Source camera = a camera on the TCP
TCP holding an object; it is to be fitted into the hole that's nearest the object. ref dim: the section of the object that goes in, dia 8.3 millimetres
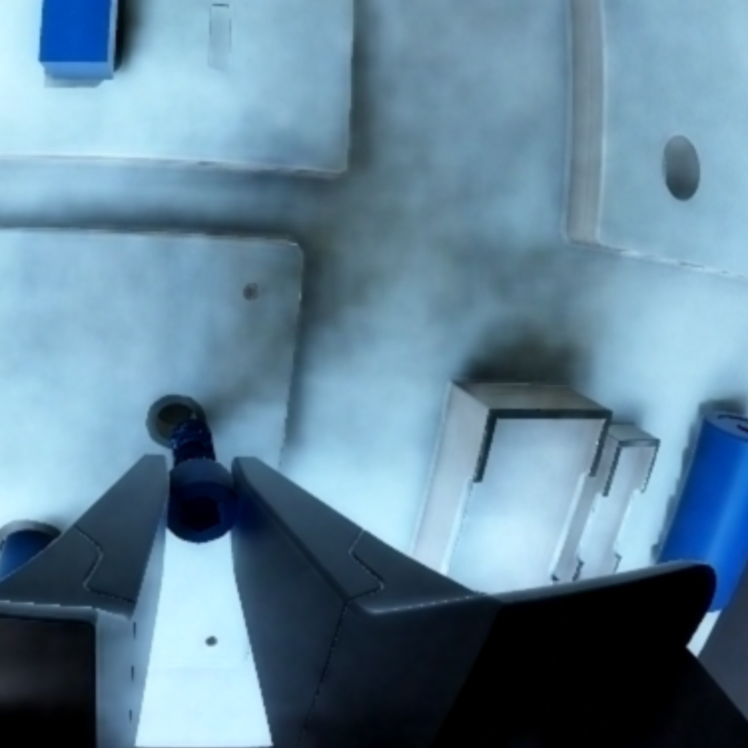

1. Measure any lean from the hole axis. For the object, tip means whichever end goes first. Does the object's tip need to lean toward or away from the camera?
It needs to lean away from the camera.
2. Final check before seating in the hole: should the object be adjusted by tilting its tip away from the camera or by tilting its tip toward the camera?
It should be adjusted by tilting its tip 5° away from the camera.
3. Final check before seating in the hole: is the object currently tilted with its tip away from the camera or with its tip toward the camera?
It is tilted with its tip 5° toward the camera.
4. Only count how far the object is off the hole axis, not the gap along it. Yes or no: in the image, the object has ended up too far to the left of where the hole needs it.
No
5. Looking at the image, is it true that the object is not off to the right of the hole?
No
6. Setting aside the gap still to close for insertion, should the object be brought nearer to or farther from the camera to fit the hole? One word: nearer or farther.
nearer
